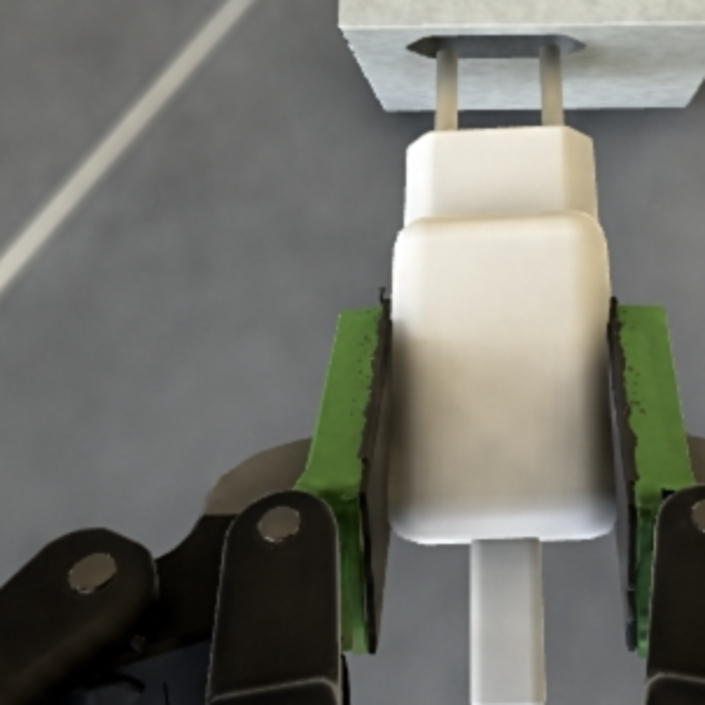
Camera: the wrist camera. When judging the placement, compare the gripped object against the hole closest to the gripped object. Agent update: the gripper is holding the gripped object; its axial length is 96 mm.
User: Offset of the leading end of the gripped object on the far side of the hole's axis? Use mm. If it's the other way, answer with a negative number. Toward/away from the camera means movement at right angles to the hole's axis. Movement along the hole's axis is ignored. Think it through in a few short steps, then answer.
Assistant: Leading end at [498, 51], hole at [495, 46]
Gap along the axis ≈ 0.9 mm
Pushed straight in, it lands at [498, 47]
Its miss has a component of 0.4 px farther from the camera
Scale that way ≈ 1.67 px/mm
Offset = 0.4 / 1.67 = 0.2 mm
So: 0.2

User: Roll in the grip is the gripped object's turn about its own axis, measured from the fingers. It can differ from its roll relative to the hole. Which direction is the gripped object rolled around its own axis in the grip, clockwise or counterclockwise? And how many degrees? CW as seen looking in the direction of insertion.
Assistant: counterclockwise, 3°

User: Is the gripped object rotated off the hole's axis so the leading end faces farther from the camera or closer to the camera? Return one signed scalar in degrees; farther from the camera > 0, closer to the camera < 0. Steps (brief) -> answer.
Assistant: If it were straight, the gripped object would be seen about 73° from end-on
It's seen about 61° from end-on
Its tail end leans 73 - 61 = 12° closer to the camera, so its leading end points farther from the camera
So: 12

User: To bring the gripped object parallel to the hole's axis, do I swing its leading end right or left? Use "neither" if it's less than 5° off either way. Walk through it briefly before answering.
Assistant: Leading end at [498, 51]
50 mm back along its center line: [502, 341]
If it were straight, that would be at [499, 350]
The difference has a component of 3.0 px right
At about 6.4 px/mm, that's 3.0 / 6.4 = 0.5 mm
Its tail end leans asin(0.5 / 50) = 1° that way, so its leading end points left
So: neither

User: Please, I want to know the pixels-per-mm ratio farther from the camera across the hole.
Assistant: 1.7
